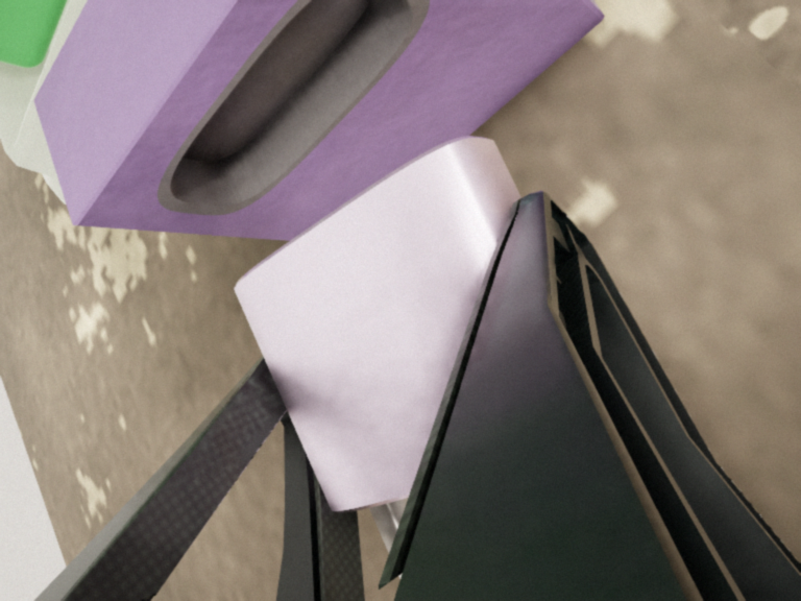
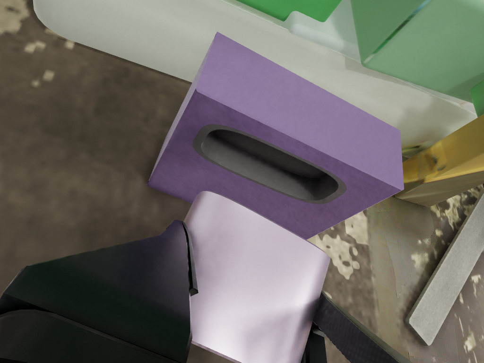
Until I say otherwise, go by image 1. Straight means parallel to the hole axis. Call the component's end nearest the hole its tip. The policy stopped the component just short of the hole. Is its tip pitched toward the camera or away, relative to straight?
Its tip is pitched toward the camera.
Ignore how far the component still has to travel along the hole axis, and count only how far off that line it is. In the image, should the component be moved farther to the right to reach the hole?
No
